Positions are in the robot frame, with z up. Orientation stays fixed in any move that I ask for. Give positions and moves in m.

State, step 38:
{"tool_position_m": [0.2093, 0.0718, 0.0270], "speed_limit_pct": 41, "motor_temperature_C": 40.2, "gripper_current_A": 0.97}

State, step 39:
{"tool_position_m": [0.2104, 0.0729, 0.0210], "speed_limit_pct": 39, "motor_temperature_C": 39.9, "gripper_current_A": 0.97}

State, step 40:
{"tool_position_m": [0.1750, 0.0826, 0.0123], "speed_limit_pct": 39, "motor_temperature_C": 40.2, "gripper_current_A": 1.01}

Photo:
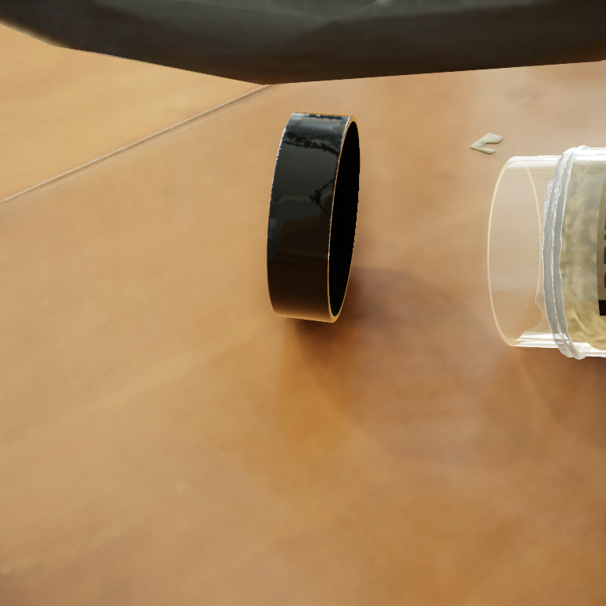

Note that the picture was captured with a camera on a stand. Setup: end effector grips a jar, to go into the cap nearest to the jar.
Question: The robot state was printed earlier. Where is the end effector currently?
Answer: [0.1750, 0.0826, 0.0123]
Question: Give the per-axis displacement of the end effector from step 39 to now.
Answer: [-0.0354, 0.0097, -0.0087]
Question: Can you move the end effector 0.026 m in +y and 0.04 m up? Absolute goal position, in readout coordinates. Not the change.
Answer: [0.1750, 0.1086, 0.0523]
